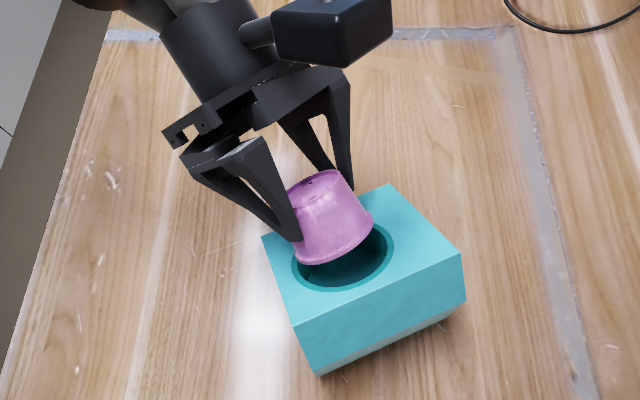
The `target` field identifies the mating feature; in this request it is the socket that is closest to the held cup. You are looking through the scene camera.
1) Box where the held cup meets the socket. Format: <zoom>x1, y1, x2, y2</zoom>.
<zoom>280, 170, 470, 360</zoom>
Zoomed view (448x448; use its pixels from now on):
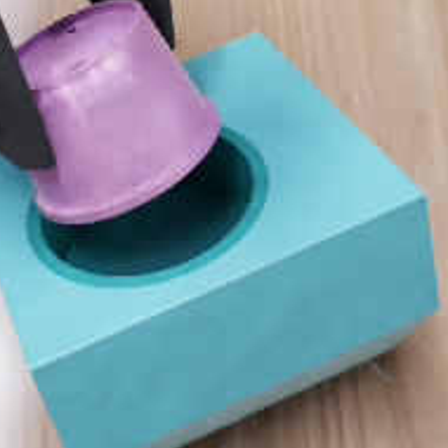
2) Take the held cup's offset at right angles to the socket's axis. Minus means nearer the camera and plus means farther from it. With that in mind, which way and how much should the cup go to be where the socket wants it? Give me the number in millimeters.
-6.1 mm
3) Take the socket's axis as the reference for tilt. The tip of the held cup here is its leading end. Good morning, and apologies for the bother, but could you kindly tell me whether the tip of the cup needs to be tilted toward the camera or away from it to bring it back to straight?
Away
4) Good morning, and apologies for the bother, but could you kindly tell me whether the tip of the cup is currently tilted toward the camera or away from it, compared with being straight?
Toward
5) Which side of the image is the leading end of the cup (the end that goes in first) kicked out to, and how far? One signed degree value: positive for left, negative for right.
-11°
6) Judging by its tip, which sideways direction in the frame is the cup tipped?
Right
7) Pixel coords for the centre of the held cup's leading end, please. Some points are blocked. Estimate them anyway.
[128, 158]
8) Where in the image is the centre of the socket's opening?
[144, 195]
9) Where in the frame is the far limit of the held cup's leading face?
[119, 118]
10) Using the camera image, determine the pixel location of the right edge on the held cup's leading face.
[218, 112]
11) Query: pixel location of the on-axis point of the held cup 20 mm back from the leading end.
[97, 104]
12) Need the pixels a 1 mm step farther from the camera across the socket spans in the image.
2.1
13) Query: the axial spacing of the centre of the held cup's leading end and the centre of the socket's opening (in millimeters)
10.5
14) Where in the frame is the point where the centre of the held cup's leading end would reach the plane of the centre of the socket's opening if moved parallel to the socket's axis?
[136, 185]
